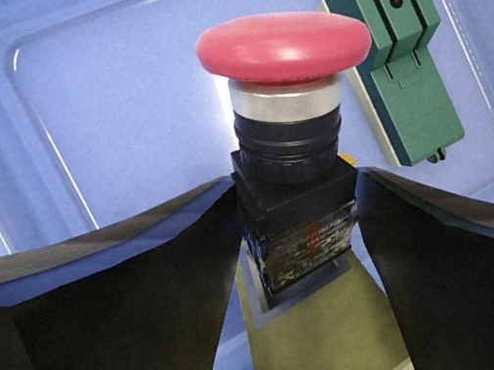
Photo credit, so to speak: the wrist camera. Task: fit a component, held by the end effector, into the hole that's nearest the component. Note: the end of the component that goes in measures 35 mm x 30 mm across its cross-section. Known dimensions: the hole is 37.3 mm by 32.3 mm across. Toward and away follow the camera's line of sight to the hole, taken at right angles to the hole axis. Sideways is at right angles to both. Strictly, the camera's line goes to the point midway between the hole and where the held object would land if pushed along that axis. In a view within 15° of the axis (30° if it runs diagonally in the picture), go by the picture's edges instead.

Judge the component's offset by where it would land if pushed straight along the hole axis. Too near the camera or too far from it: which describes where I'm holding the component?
Too near the camera.
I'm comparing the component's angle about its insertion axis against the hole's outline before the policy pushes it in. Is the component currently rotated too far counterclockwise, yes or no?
Yes.
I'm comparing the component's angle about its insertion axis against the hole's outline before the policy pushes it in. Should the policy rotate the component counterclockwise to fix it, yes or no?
No.
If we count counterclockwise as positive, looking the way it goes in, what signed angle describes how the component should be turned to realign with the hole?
-7°
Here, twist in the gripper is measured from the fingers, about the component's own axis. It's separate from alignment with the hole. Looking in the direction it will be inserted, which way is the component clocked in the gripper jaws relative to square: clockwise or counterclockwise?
Counterclockwise
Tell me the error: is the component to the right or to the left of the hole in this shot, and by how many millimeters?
To the right, 6 millimeters
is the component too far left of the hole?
no
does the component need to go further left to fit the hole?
yes
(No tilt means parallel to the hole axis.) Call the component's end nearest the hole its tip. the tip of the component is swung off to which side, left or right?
left
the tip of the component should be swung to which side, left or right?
right
